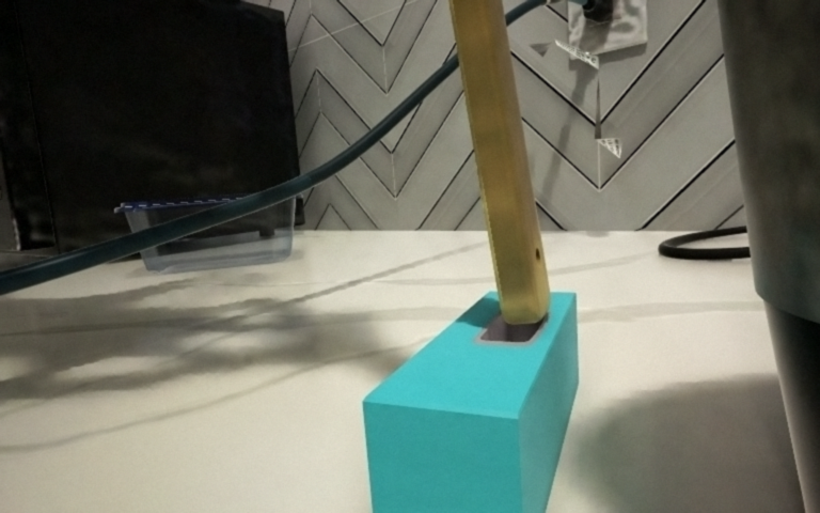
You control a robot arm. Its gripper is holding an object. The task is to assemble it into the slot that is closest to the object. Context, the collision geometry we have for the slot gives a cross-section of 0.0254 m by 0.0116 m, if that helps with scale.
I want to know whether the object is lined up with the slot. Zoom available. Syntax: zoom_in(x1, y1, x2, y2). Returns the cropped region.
zoom_in(290, 0, 760, 470)
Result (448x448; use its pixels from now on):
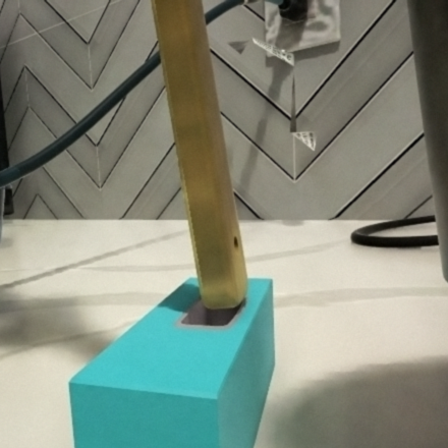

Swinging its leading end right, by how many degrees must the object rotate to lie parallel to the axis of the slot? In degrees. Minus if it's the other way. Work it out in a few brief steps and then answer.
Leading end at [229, 301]
50 mm back along its center line: [198, 106]
If it were straight, that would be at [220, 101]
The difference has a component of 22.4 px left
At about 4.16 px/mm, that's 22.4 / 4.16 = 5.4 mm
Its upper end leans asin(5.4 / 50) = 6° that way, so its leading end points right
Answer: -6

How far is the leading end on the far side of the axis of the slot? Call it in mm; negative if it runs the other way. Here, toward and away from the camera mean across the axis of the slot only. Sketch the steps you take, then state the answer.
Leading end at [229, 301], slot at [215, 309]
Gap along the axis ≈ 1.3 mm
Pushed straight in, it lands at [229, 306]
Its miss has a component of 3.3 px away from the camera
Scale that way ≈ 1.09 px/mm
Offset = 3.3 / 1.09 = 3.0 mm
Answer: 3.0

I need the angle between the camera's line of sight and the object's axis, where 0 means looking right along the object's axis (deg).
77

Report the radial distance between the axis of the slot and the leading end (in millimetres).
4.7
